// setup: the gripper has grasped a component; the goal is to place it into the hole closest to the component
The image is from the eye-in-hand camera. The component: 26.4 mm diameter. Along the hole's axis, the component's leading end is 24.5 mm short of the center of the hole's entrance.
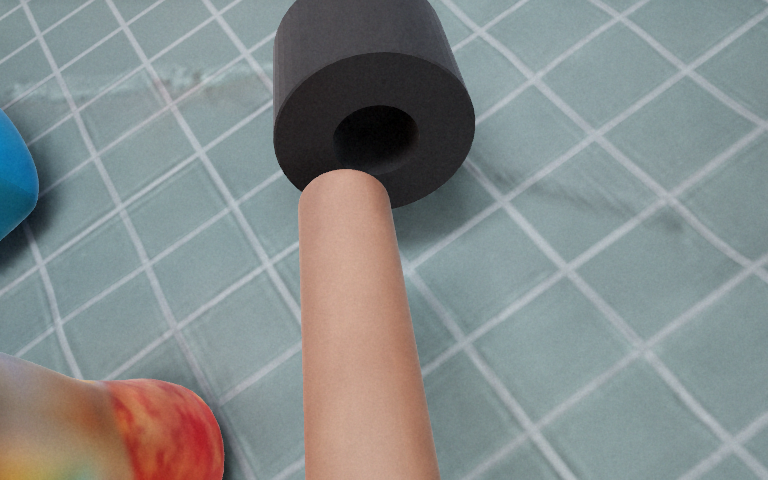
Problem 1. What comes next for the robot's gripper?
Move the component 12.6 mm right and 1.1 mm away from the camera. Then guide it straight in.
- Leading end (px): (343, 198)
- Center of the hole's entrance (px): (376, 142)
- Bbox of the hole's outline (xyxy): [332, 105, 419, 174]
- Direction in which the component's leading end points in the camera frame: [-0.12, -0.73, 0.68]
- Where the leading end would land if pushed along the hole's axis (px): (337, 145)
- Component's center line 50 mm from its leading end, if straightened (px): (361, 347)
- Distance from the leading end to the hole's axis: 12.6 mm
